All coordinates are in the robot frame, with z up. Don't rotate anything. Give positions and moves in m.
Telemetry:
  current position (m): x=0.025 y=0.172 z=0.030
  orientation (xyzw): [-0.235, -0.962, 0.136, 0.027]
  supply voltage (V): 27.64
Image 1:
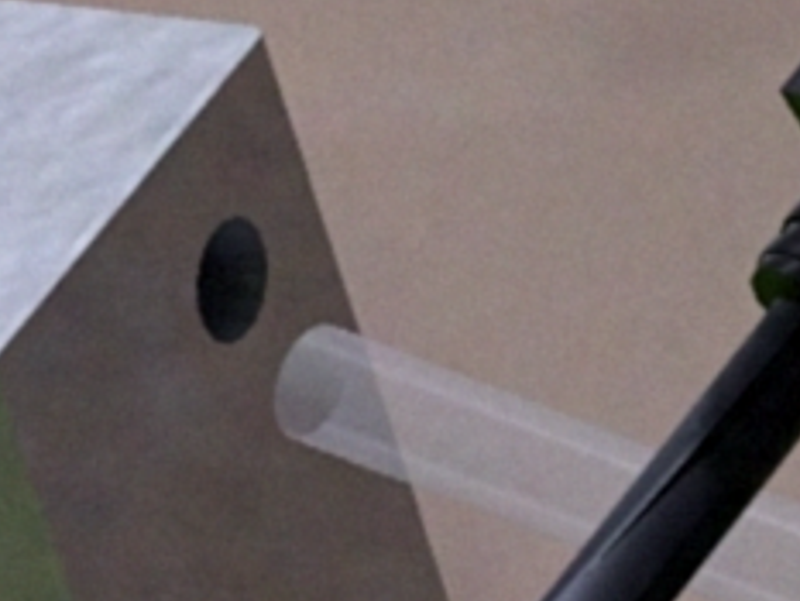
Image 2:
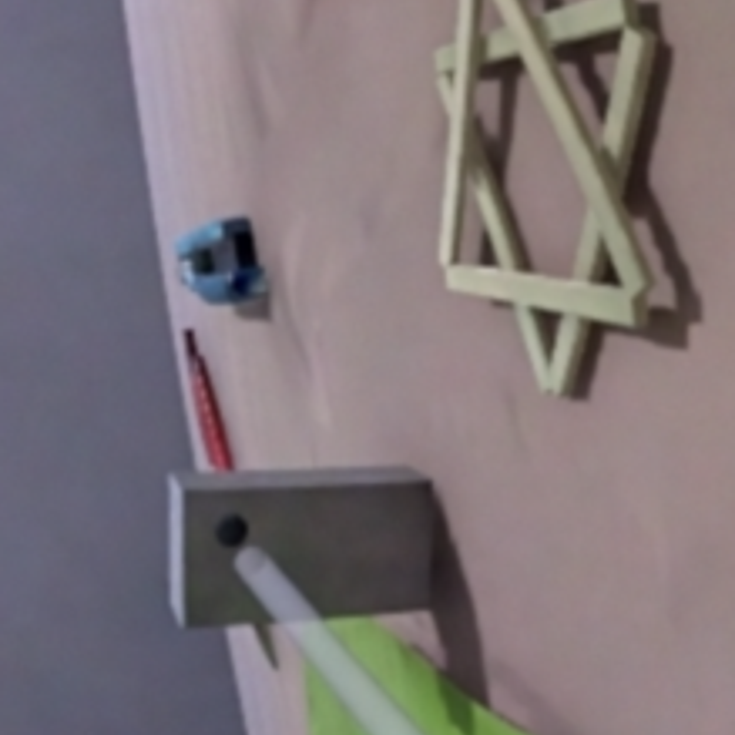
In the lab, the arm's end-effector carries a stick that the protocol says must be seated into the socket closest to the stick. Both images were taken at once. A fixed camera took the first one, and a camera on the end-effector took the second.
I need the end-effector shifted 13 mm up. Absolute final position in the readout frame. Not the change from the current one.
x=0.025 y=0.172 z=0.043
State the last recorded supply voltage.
27.64 V
